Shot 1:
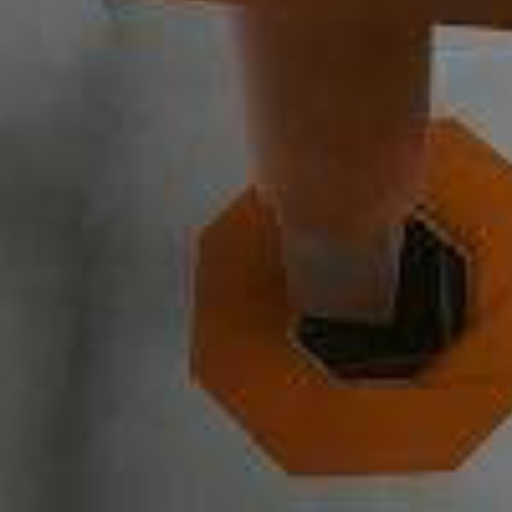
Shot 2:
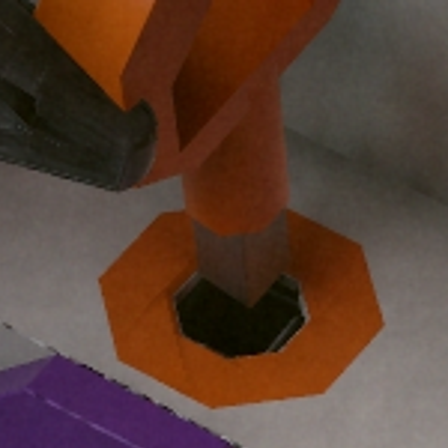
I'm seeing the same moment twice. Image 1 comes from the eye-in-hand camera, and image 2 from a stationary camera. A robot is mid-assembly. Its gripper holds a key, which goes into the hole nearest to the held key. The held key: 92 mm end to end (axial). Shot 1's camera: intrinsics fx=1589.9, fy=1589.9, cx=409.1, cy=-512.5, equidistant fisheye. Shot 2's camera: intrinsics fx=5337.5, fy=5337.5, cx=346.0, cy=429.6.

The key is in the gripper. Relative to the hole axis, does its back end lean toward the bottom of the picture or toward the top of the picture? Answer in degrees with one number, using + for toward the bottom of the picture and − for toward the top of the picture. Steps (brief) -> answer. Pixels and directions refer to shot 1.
Lower end at (348, 289)
30 mm back along its center line: (338, 108)
If it were straight, that would be at (219, 142)
The difference has a component of 31.4 px toward the top of the picture
At about 13.3 px/mm, that's 31.4 / 13.3 = 2.4 mm
Its back end leans asin(2.4 / 30) = 5° that way, so its lower end points toward the bottom of the picture
Final answer: -5

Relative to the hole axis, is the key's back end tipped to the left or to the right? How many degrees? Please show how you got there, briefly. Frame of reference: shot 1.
Lower end at (348, 289)
30 mm back along its center line: (338, 108)
If it were straight, that would be at (219, 142)
The difference has a component of 112.2 px to the right
At about 14.37 px/mm, that's 112.2 / 14.37 = 7.8 mm
Its back end leans asin(7.8 / 30) = 15° that way, so its lower end points to the left
Final answer: 15° right

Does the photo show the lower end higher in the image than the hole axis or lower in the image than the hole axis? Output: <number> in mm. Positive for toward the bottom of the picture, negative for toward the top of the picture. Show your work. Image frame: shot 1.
Lower end at (348, 289), hole at (375, 293)
Gap along the axis ≈ 2.4 mm
Pushed straight in, it lands at (356, 298)
Its miss has a component of 3.8 px toward the bottom of the picture
Scale that way ≈ 10.98 px/mm
Offset = 3.8 / 10.98 = 0.3 mm
Final answer: 0.3

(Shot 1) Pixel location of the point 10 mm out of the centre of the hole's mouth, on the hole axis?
(340, 252)

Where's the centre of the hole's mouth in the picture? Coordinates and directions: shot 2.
(241, 302)

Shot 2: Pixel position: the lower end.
(246, 278)

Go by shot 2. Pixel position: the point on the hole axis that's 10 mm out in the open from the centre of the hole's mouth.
(242, 244)

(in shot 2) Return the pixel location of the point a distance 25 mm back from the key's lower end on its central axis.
(234, 176)

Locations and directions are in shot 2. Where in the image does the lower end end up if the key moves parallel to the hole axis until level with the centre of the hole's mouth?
(246, 292)

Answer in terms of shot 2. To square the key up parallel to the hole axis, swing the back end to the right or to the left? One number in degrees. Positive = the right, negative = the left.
4
